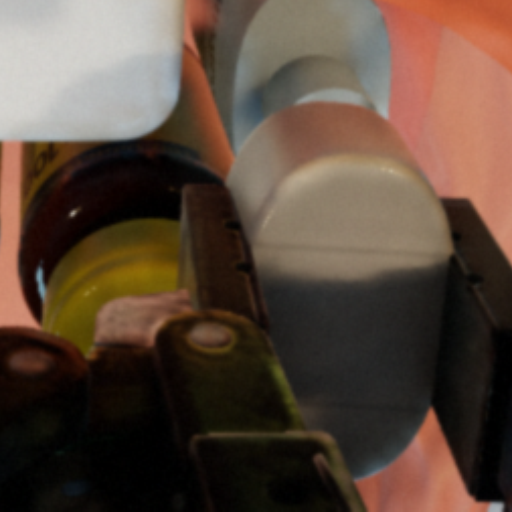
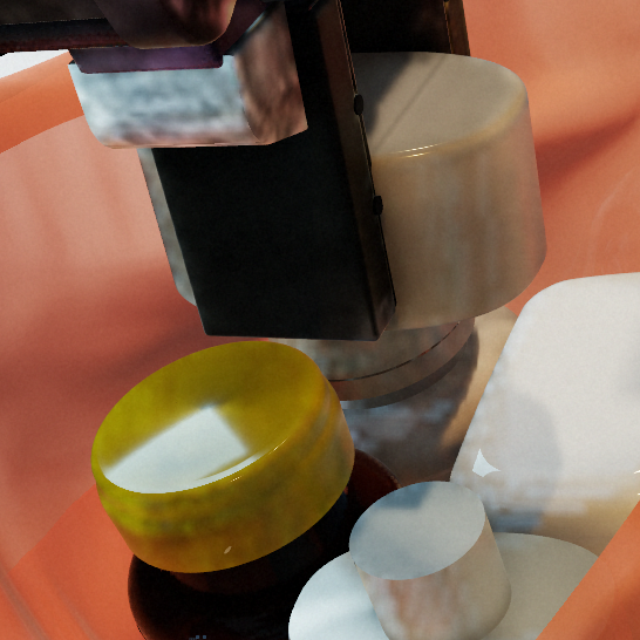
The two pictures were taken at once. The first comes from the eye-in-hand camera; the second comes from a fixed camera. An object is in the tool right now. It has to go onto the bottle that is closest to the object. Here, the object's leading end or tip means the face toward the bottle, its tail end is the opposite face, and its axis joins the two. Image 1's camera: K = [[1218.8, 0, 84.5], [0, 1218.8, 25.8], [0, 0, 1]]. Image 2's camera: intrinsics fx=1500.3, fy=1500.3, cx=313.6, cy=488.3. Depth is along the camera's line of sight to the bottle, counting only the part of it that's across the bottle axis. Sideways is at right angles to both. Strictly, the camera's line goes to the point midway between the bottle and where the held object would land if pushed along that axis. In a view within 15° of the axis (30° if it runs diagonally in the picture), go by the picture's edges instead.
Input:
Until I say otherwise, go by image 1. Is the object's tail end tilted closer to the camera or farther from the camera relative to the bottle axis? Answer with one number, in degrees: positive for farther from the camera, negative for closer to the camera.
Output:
-7
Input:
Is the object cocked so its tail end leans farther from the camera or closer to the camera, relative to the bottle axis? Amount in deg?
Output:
Closer, 7 degrees
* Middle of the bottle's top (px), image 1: [330, 137]
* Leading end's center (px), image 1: [313, 254]
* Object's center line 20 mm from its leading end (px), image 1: [340, 326]
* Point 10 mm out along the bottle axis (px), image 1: [344, 166]
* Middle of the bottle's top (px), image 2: [416, 528]
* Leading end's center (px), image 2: [355, 262]
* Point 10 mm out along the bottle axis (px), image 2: [393, 471]
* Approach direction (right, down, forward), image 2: [0.32, 0.73, 0.60]
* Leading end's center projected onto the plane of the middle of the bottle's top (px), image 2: [433, 476]
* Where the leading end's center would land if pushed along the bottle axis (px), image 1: [270, 141]
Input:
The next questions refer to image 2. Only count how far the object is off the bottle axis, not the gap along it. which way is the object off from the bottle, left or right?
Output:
right
